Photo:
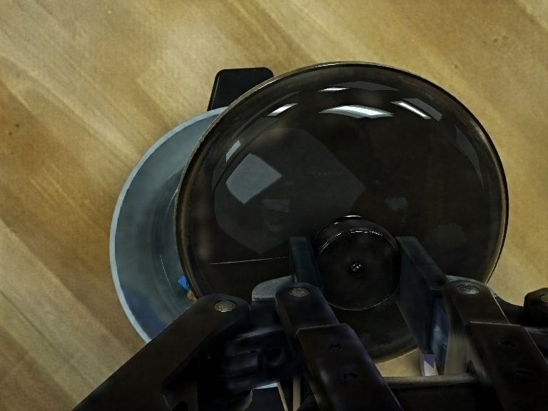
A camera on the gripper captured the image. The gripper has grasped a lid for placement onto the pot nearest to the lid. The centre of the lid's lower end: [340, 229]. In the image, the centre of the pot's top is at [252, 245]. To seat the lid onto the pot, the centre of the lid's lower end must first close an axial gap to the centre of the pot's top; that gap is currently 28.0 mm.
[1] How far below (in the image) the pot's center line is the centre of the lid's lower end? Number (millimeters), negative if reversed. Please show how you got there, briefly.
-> Leading end at [340, 229], pot at [252, 245]
Gap along the axis ≈ 28.0 mm
Pushed straight on, it lands at [331, 228]
Its miss has a component of 16.8 px toward the top of the picture
Scale that way ≈ 2.3 px/mm
Offset = 16.8 / 2.3 = 7.3 mm
Final answer: -7.3
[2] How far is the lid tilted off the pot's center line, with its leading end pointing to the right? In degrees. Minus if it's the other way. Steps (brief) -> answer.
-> Leading end at [340, 229]
30 mm back along its center line: [354, 267]
If it were straight, that would be at [353, 231]
The difference has a component of 2.4 px to the right
At about 3.09 px/mm, that's 2.4 / 3.09 = 0.8 mm
Its back end leans asin(0.8 / 30) = 2° that way, so its leading end points to the left
Final answer: -2
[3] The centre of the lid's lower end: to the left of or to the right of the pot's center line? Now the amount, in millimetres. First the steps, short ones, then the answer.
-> Leading end at [340, 229], pot at [252, 245]
Gap along the axis ≈ 28.0 mm
Pushed straight on, it lands at [331, 228]
Its miss has a component of 78.9 px to the right
Scale that way ≈ 2.29 px/mm
Offset = 78.9 / 2.29 = 34.5 mm
Final answer: 34.5 mm right
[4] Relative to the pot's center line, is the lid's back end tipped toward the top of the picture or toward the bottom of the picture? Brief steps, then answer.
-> Leading end at [340, 229]
30 mm back along its center line: [354, 267]
If it were straight, that would be at [353, 231]
The difference has a component of 37.1 px toward the bottom of the picture
At about 3.1 px/mm, that's 37.1 / 3.1 = 12.0 mm
Its back end leans asin(12.0 / 30) = 24° that way, so its leading end points toward the top of the picture
Final answer: down
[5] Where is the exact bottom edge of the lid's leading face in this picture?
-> [330, 363]
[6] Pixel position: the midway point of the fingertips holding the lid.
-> [350, 263]
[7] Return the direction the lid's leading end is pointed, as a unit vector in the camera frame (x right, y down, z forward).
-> [-0.03, -0.37, 0.93]
